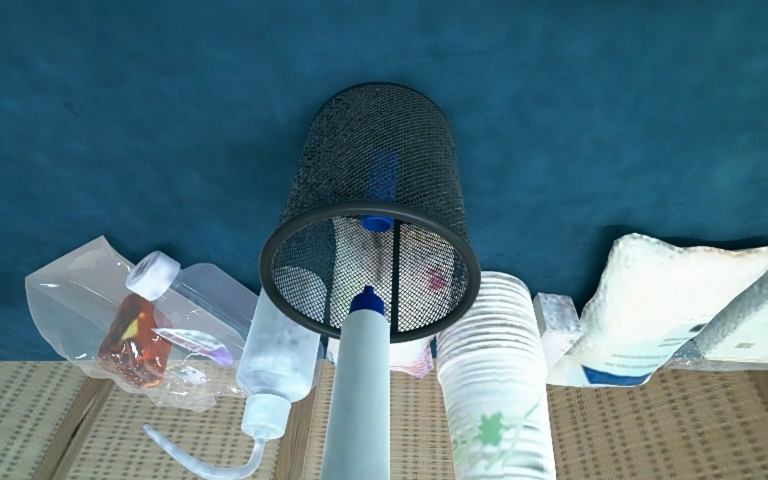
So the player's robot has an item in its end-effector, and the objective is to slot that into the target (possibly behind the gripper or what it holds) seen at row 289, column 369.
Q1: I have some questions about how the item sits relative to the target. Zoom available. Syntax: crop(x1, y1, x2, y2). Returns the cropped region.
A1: crop(140, 0, 530, 390)
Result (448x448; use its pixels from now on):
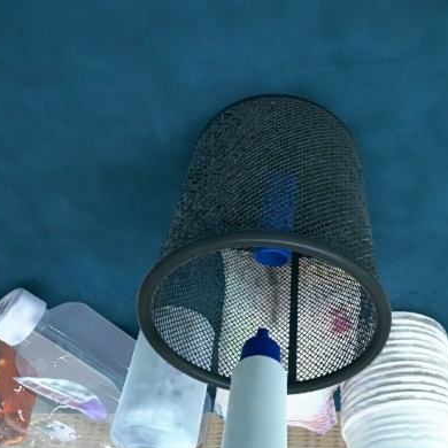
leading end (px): (262, 331)
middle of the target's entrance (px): (263, 332)
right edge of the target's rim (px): (377, 341)
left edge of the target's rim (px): (147, 322)
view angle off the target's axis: 53 degrees
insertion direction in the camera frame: [0.04, -0.72, 0.69]
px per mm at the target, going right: 2.8
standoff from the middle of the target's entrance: 3 mm
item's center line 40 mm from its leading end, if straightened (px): (253, 442)
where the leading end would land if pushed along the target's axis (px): (263, 324)

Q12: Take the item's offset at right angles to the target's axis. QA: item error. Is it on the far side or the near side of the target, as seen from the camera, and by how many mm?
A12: Near side, 4 mm

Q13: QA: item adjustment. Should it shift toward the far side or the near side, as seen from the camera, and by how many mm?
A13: Far side, 4 mm

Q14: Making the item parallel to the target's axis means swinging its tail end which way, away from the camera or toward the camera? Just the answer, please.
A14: away

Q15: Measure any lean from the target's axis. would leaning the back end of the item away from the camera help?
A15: yes

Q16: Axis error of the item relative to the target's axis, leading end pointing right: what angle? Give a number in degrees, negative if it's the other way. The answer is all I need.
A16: -1

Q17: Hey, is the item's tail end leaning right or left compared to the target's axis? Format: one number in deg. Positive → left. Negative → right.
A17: -1
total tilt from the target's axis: 17 degrees
